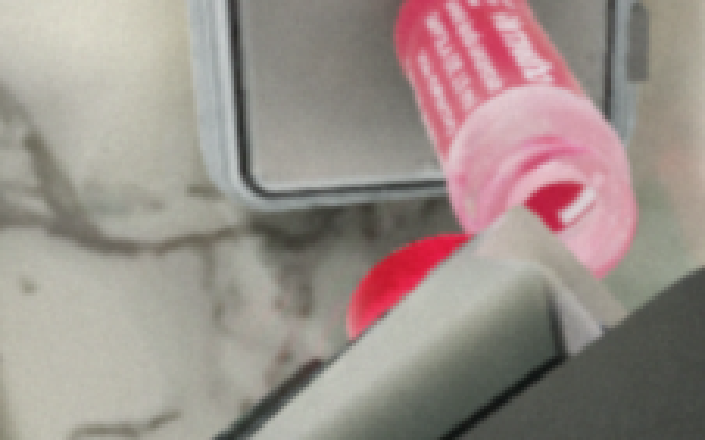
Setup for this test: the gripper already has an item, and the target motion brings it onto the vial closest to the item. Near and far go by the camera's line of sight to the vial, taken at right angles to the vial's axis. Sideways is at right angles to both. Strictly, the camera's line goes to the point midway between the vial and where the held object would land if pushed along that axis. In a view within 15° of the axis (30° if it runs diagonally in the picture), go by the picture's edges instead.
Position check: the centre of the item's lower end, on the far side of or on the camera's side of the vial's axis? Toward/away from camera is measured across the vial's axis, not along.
camera's side
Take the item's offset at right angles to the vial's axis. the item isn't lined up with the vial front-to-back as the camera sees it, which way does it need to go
back, away from the camera
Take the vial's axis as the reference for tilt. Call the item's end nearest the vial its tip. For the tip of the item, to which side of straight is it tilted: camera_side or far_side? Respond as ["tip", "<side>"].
["tip", "camera_side"]
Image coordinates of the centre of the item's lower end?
(443, 307)
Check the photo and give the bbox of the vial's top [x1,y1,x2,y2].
[484, 154, 639, 296]
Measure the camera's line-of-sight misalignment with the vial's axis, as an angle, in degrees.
29
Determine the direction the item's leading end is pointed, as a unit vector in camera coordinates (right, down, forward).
[-0.15, -0.62, 0.77]
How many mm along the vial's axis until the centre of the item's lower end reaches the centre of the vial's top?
25 mm
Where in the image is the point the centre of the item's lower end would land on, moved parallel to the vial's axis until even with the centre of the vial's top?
(404, 181)
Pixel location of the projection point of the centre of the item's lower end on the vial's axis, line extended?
(629, 357)
